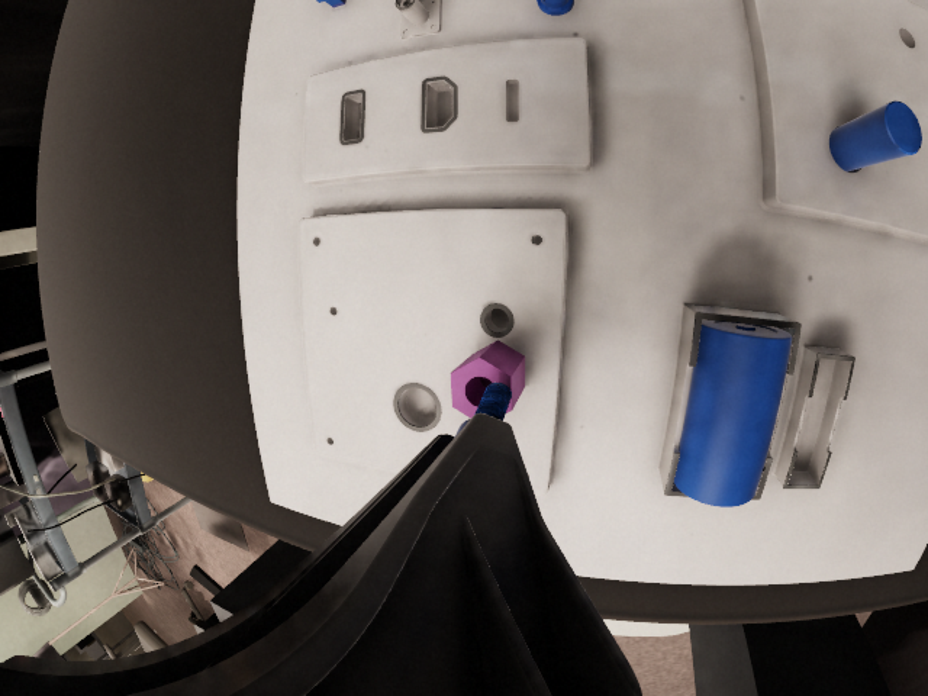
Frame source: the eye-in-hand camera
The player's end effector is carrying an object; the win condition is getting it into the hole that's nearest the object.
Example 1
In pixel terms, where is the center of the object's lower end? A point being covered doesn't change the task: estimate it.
(499, 392)

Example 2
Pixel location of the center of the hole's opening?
(480, 392)

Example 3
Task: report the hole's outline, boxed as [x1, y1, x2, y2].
[465, 376, 496, 407]

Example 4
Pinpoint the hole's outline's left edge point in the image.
(464, 390)

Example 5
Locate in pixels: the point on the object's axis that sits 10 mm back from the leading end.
(491, 412)

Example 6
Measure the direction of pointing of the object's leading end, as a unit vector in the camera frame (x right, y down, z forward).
[0.29, -0.49, 0.82]

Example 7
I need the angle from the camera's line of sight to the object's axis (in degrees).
38°

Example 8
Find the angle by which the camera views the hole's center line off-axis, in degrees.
25°

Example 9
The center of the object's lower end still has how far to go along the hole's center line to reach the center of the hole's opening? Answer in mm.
3 mm

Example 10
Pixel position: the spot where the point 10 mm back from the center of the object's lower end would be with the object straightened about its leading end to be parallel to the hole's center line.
(491, 404)

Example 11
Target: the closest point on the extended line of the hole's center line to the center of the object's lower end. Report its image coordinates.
(478, 395)

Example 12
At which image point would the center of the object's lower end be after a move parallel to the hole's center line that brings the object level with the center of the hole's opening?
(500, 389)

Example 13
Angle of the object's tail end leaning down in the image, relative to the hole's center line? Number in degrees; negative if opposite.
16

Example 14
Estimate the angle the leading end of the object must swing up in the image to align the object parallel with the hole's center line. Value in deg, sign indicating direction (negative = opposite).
-16

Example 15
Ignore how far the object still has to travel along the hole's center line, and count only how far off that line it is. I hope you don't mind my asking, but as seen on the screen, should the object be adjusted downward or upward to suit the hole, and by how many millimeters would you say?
Downward, 2 mm

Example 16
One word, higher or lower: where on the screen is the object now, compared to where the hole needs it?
higher
